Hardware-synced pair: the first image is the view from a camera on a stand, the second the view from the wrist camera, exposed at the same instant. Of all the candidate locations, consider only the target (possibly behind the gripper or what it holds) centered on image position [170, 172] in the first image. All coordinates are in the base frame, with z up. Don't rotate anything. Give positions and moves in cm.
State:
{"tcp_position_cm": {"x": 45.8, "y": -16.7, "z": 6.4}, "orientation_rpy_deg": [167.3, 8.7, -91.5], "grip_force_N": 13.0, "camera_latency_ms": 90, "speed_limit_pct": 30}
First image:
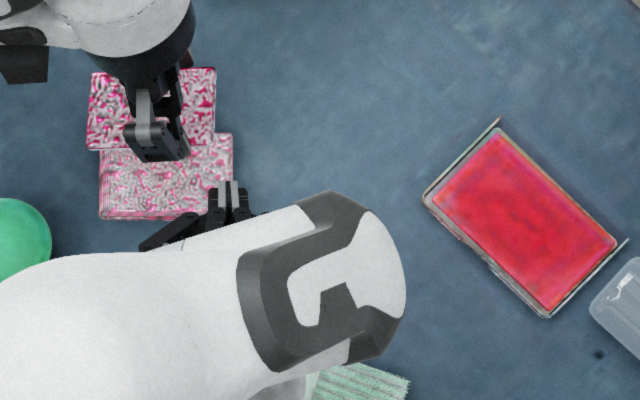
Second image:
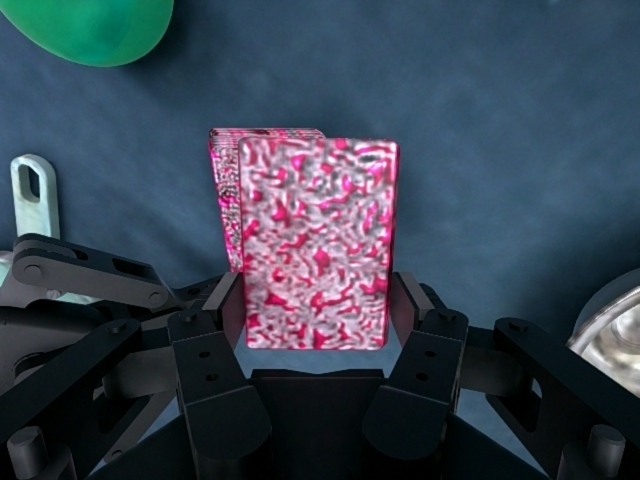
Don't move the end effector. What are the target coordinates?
{"x": 45.8, "y": -16.7, "z": 6.4}
